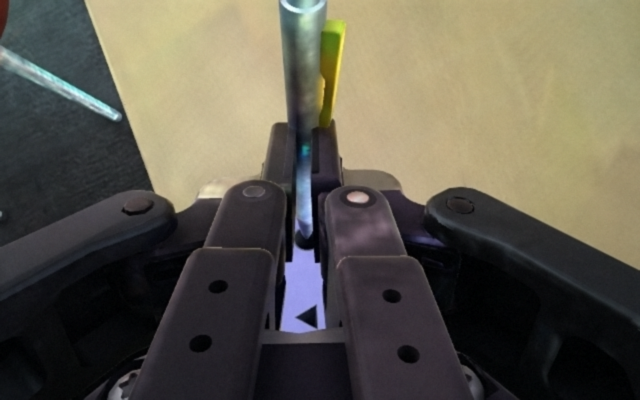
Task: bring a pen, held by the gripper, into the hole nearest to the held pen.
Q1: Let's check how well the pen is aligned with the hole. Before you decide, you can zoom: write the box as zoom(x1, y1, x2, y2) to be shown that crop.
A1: zoom(250, 170, 350, 270)
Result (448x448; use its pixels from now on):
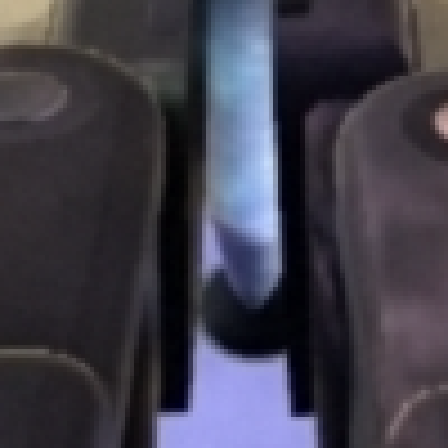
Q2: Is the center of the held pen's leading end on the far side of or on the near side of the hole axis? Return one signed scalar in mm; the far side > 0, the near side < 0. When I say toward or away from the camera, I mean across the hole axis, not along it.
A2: -0.5
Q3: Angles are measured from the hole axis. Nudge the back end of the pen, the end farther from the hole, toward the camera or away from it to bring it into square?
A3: Away from it
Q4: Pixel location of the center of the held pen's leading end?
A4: (254, 306)
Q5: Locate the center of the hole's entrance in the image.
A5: (256, 307)
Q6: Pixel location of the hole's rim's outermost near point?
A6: (255, 359)
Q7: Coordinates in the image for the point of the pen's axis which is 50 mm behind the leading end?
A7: (252, 81)
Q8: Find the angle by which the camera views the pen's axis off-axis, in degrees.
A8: 20.0°
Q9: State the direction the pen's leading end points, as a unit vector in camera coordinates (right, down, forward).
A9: [-0.02, 0.42, 0.91]
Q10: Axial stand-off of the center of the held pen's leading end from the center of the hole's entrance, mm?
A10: 1.1 mm
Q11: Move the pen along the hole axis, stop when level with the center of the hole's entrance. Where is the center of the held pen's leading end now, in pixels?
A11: (253, 312)
